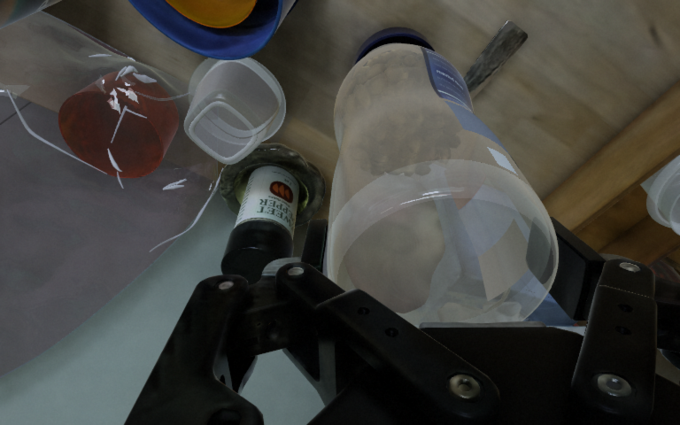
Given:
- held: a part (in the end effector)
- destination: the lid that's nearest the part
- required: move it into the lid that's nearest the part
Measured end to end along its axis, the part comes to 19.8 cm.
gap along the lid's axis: 8.9 mm
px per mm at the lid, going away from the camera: 1.3
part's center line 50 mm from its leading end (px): (399, 115)
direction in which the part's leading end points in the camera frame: [0.02, -0.61, 0.79]
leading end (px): (393, 86)

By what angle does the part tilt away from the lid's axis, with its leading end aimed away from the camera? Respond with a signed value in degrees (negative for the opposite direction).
3

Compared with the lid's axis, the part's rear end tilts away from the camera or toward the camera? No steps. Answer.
toward

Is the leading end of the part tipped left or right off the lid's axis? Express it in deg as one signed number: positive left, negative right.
1
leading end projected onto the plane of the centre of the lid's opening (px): (392, 81)
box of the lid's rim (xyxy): [354, 35, 438, 117]
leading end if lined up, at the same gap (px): (397, 84)
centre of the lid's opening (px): (396, 79)
